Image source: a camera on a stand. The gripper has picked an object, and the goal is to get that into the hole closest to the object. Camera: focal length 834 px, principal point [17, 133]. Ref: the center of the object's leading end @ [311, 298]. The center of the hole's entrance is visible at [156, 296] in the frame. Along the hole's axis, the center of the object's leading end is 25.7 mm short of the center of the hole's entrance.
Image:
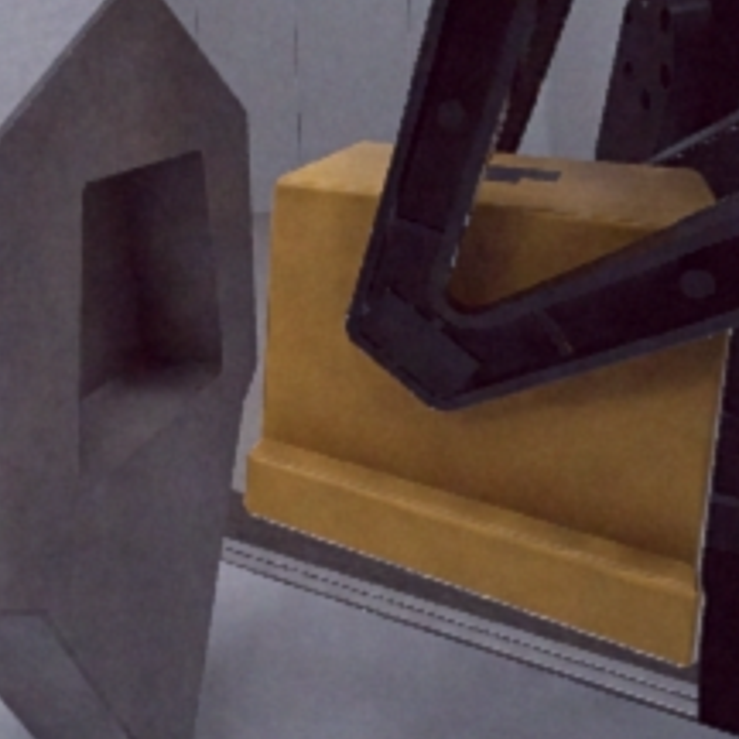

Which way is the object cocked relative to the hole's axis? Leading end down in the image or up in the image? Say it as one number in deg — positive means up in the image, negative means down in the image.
+5.2
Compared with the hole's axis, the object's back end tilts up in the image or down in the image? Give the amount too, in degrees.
down, 5.2°
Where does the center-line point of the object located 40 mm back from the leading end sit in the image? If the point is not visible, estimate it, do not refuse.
[637, 361]
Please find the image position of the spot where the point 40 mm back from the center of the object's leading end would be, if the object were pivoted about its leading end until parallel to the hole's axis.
[639, 332]
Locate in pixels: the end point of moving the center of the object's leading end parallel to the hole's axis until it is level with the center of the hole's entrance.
[157, 282]
